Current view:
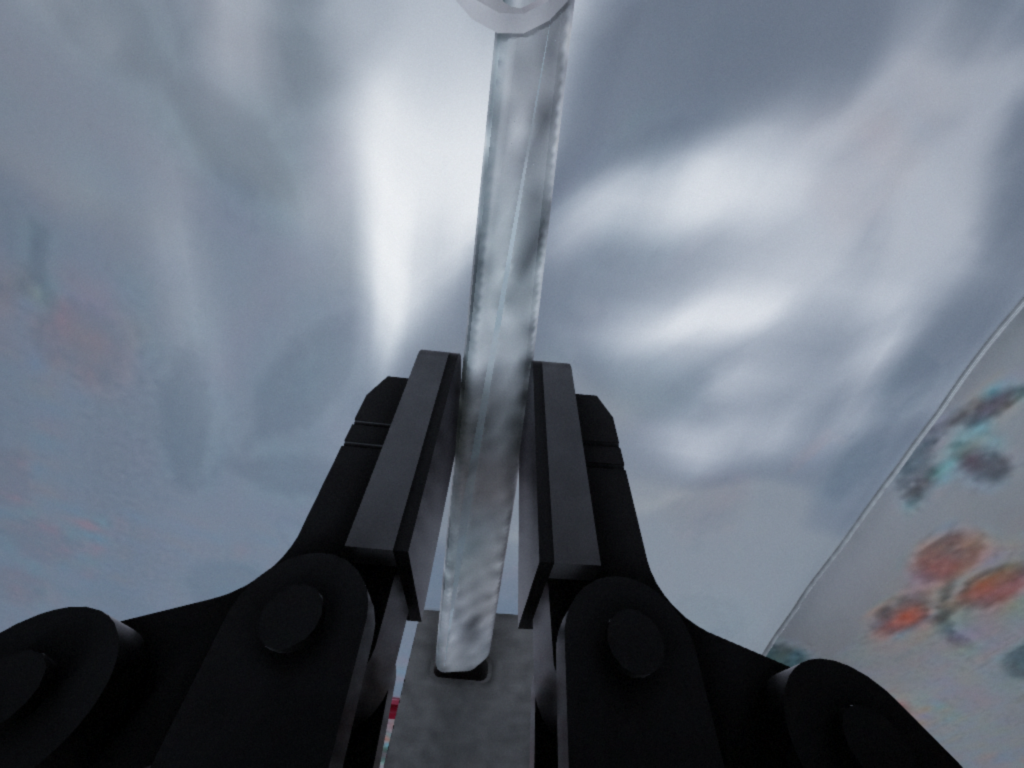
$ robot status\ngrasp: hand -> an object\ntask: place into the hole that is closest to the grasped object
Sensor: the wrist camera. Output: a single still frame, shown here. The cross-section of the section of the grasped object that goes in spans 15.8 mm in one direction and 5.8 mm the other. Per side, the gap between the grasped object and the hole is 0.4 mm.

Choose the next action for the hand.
Swing the object's tail end 4° away from the camera, pivoting on its leading end. Roll it 15° clockwise, as seen from its tail end. Then guide it straight in.

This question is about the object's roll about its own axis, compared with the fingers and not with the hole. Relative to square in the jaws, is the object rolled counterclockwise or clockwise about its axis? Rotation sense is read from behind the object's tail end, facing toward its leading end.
Counterclockwise

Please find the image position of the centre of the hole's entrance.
[461, 667]

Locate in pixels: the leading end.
[462, 664]

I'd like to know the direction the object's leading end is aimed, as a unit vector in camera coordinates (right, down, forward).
[-0.12, 0.88, 0.47]

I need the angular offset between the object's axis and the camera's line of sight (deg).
26

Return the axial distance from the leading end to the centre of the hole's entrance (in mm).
1.6

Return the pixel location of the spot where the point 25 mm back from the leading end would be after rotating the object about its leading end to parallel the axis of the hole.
[469, 609]

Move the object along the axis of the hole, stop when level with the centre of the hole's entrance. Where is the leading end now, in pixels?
[462, 667]
